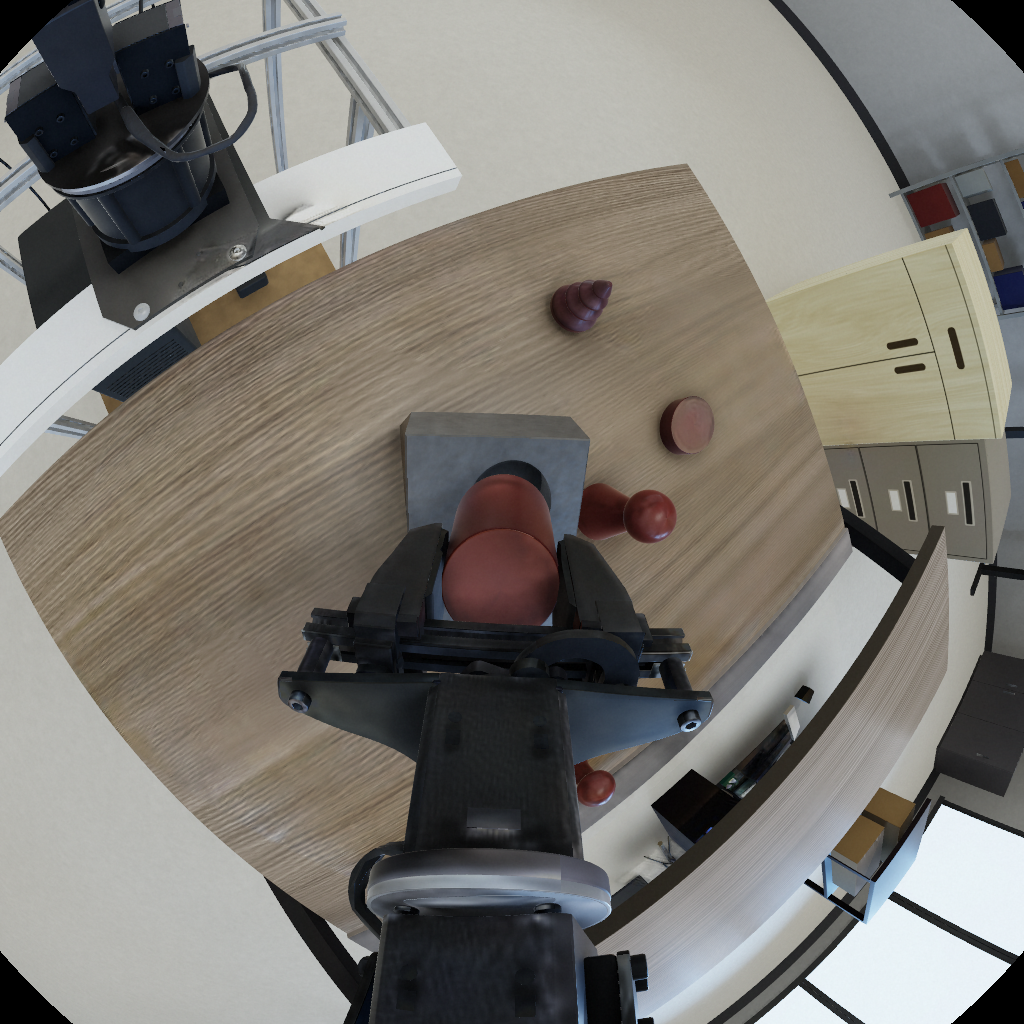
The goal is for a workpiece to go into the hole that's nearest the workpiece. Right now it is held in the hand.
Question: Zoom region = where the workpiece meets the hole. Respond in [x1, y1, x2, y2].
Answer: [390, 380, 630, 620]
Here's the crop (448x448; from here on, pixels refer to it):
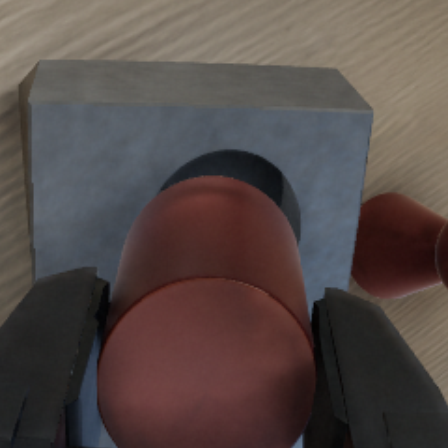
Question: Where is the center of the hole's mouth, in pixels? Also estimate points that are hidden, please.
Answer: (223, 235)
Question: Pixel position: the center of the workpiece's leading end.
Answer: (209, 272)
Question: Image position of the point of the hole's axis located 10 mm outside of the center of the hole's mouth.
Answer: (229, 255)
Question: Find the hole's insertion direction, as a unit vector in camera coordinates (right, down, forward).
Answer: [-0.12, -0.45, 0.88]
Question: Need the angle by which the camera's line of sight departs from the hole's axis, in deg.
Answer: 27
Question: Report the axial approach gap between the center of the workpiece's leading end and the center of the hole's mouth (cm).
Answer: 2.98
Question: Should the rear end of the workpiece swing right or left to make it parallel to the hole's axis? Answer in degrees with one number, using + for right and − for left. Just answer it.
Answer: 6
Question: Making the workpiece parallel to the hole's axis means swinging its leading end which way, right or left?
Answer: Left
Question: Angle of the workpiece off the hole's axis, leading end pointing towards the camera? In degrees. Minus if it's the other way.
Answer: -2
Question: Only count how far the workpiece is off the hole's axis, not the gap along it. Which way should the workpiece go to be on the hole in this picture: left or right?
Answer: right
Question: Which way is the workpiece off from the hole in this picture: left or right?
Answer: left
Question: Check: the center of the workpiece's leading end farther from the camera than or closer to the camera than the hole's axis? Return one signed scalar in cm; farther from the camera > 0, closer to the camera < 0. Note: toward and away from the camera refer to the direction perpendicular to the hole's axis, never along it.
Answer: -0.82
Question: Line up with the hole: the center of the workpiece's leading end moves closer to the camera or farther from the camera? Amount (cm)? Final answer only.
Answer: 0.82 cm farther
